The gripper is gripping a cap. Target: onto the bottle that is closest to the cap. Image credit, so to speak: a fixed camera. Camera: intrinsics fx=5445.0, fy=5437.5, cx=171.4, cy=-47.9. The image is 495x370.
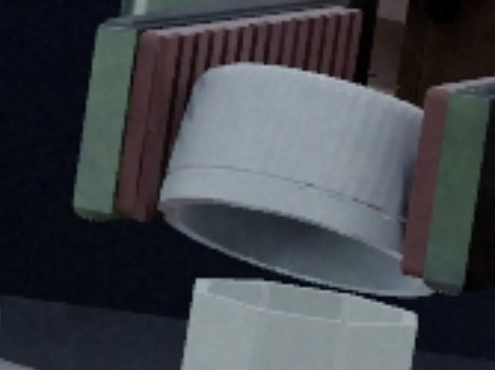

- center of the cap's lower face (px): (297, 247)
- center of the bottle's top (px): (305, 302)
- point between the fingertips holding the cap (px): (286, 154)
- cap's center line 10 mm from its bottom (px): (323, 156)
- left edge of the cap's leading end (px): (156, 207)
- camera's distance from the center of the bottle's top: 56.8 cm
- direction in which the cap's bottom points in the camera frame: [-0.28, 0.93, -0.25]
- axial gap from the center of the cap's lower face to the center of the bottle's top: 0.0060 m
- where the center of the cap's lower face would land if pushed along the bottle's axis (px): (288, 304)
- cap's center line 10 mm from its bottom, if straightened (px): (312, 152)
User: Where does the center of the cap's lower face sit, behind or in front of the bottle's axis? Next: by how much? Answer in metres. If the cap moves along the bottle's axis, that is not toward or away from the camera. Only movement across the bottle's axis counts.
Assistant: Unclear from this view: somewhere between 0.0100 m in front and 0.0000 m. A closer look or another angle would help.
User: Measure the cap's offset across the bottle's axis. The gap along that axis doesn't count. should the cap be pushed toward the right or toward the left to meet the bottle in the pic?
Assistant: toward the right
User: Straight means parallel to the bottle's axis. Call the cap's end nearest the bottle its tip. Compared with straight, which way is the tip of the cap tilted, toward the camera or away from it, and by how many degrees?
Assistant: Toward the camera, 19°
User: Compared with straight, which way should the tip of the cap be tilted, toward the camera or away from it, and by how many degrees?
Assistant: Away from the camera, 19°
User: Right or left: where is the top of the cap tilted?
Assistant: right
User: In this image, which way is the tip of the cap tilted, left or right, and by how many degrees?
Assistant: Left, 7 degrees
